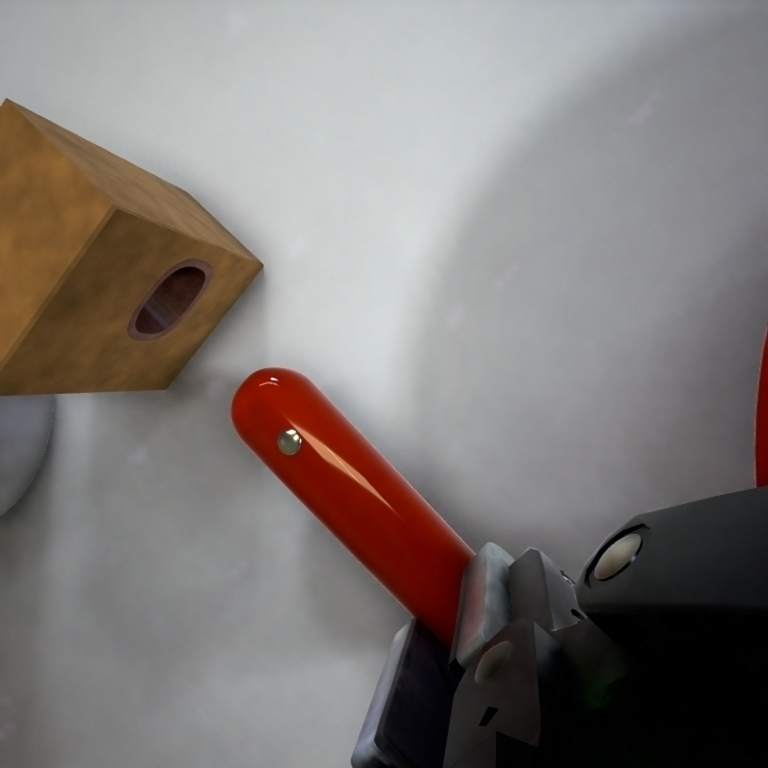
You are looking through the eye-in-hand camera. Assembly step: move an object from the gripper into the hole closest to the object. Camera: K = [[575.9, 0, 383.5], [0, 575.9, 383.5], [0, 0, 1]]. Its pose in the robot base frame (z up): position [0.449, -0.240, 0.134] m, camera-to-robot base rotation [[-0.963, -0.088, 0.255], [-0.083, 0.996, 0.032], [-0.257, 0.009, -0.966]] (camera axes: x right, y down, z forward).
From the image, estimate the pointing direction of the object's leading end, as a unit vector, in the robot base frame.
[0.79, -0.61, -0.01]
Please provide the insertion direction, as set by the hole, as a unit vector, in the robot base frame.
[0.79, -0.61, 0.00]
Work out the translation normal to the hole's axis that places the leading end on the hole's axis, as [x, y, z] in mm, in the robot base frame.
[0.7, 0.9, -4.0]
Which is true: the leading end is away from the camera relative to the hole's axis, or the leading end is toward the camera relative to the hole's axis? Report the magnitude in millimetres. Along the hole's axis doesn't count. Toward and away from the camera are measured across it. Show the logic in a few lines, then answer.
Leading end at (248, 380), hole at (171, 301)
Gap along the axis ≈ 26.9 mm
Pushed straight in, it lands at (163, 294)
Its miss has a component of 10.5 px toward the camera
Scale that way ≈ 2.53 px/mm
Offset = 10.5 / 2.53 = 4.2 mm
=> toward, 4.2 mm
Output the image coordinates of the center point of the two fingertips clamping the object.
(484, 620)
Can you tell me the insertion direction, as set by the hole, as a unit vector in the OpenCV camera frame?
[-0.71, -0.68, 0.18]
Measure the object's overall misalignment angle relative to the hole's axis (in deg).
1 degree
